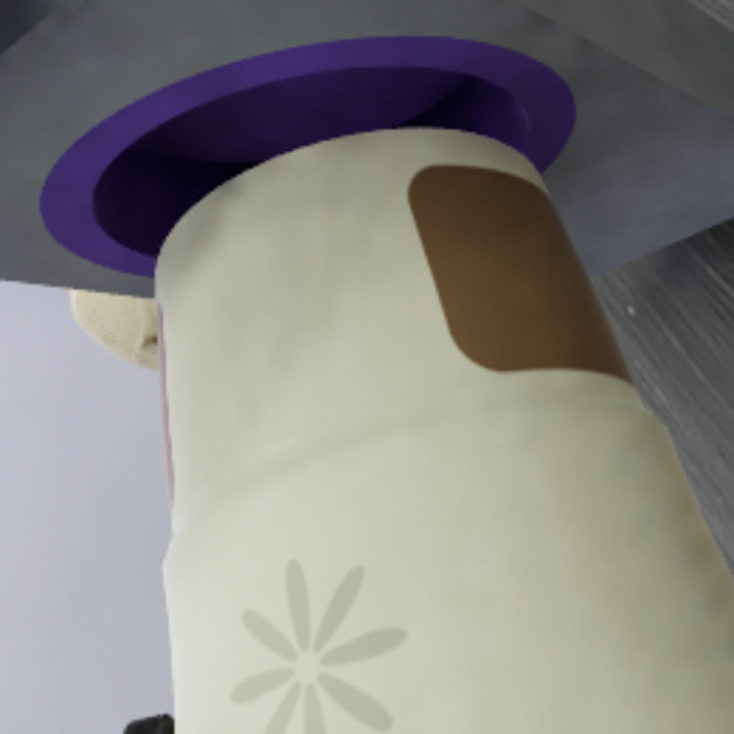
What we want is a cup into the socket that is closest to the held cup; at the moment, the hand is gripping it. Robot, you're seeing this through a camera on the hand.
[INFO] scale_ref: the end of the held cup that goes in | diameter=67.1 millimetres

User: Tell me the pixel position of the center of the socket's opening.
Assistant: (317, 180)
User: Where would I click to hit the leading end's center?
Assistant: (354, 232)
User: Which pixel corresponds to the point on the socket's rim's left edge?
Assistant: (99, 227)
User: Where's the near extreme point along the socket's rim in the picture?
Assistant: (292, 76)
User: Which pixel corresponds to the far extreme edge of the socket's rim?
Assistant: (334, 253)
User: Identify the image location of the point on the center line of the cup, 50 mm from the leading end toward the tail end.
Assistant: (429, 549)
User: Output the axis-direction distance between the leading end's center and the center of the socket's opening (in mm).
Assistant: 8 mm
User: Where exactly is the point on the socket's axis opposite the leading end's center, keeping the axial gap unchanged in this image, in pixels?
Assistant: (325, 223)
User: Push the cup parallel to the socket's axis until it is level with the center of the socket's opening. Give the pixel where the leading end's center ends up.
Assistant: (345, 191)
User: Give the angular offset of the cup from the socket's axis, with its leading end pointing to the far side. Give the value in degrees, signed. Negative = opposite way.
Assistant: 8
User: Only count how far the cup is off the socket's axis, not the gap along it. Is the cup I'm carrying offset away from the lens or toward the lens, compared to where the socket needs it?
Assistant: It's offset away from the lens.
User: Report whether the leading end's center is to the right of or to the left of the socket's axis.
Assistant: right
